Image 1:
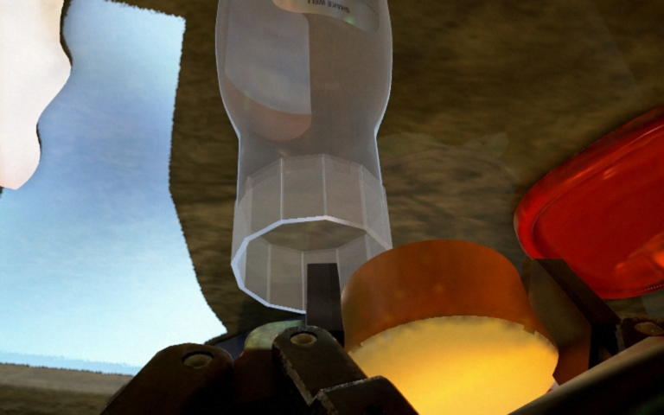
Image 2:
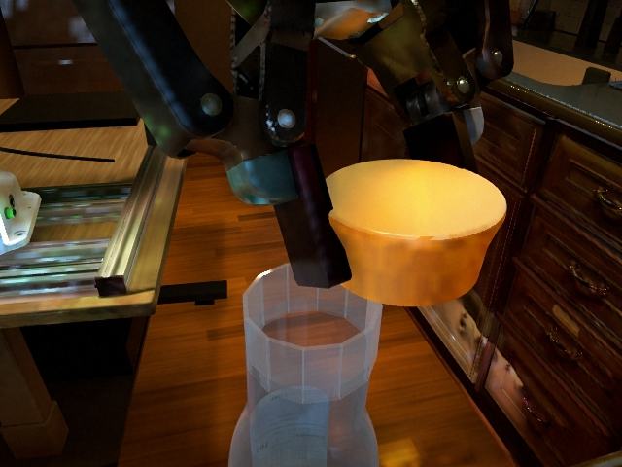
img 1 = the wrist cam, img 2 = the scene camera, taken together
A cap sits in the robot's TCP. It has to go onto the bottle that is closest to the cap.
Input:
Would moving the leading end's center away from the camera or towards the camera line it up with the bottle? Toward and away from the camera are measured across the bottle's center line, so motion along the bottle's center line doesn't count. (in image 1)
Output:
towards
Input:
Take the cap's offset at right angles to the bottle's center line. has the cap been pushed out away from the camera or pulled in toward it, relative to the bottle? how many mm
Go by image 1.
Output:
pushed out away from the camera, 8.7 mm
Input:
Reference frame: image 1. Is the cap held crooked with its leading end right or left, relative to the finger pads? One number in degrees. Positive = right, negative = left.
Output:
0
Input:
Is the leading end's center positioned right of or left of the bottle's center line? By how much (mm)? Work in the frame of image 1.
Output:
28.2 mm right
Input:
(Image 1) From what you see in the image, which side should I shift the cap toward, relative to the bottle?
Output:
The left
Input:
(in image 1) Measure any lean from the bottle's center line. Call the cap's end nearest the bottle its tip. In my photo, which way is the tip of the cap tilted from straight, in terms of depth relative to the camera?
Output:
Away from the camera
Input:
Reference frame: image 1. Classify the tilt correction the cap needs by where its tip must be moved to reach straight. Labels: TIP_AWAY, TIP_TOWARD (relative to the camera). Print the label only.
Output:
TIP_TOWARD
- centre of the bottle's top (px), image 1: (314, 268)
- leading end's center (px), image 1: (430, 298)
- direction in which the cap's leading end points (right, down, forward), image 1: [-0.03, -0.72, 0.70]
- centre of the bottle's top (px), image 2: (311, 299)
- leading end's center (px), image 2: (401, 261)
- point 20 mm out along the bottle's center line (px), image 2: (312, 241)
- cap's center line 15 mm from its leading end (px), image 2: (405, 218)
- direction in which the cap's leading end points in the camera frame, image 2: [0.02, 0.87, 0.49]
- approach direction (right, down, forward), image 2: [-0.01, 0.85, 0.52]
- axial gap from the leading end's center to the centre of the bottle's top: 6.3 mm
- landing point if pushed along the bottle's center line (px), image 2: (399, 278)
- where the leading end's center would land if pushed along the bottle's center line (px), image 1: (427, 277)
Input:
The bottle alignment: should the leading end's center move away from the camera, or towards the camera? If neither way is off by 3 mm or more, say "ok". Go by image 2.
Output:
towards
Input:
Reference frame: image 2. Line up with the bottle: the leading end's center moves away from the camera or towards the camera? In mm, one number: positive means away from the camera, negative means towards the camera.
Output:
-14.1
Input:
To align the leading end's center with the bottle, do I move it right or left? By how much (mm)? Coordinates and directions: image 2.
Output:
25.9 mm left
